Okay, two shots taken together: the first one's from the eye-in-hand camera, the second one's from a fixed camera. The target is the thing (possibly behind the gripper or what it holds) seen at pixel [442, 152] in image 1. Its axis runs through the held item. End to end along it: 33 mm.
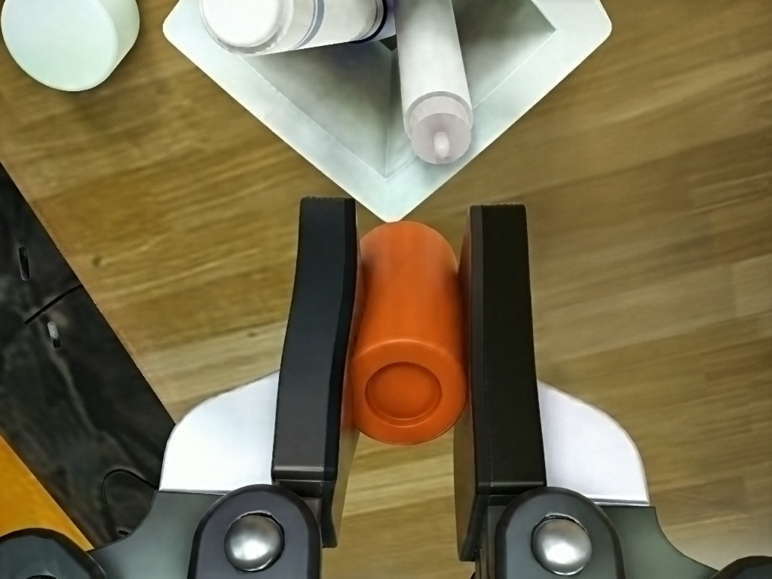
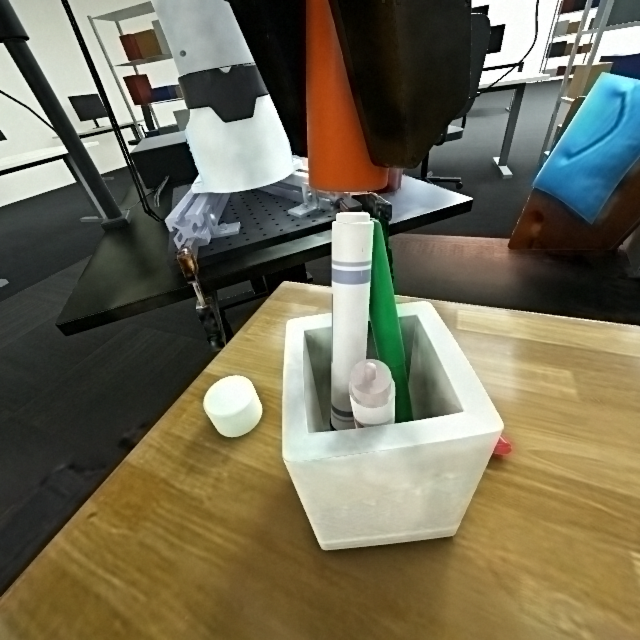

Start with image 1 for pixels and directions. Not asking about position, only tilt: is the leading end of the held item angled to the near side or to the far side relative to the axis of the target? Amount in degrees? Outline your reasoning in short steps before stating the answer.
If it were straight, the held item would be seen about 34° from end-on
It's seen about 25° from end-on
Its rear end leans 34 - 25 = 9° to the near side, so its leading end points to the far side
So: 9° to the far side
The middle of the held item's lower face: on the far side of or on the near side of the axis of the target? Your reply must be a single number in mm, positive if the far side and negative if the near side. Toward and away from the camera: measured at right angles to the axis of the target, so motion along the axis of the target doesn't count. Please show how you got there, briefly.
Image 1: leading end at (403, 270), target at (442, 152)
Image 2: leading end at (347, 185), target at (369, 364)
Let g be the gap along the axis, d the offset away from image 1's camera, and s the offset to the right in image 1
s ≈ -6.9 mm
In image 1 it looks 16.7 mm out along the axis: 0.45 g + 0.89 d + 0.04 s = 16.7
In image 2 it looks 36.3 mm out along the axis: 0.66 g - 0.62 d - 0.42 s = 36.3
Solving: g = 46.5 mm, d = -4.4 mm
So: -4.4
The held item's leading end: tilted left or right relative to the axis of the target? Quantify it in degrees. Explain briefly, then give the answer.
Leading end at (403, 270)
30 mm back along its center line: (403, 381)
If it were straight, that would be at (399, 413)
The difference has a component of 4.6 px right
At about 8.55 px/mm, that's 4.6 / 8.55 = 0.5 mm
Its rear end leans asin(0.5 / 30) = 1° that way, so its leading end points left
So: 1° left
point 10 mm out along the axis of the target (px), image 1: (443, 177)
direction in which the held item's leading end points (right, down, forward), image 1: [0.02, -0.45, 0.89]
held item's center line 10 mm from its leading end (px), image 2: (349, 127)
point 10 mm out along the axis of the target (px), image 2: (369, 339)
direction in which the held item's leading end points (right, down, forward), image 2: [0.01, 0.84, 0.55]
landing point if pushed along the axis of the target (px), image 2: (358, 346)
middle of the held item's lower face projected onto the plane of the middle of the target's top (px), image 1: (406, 133)
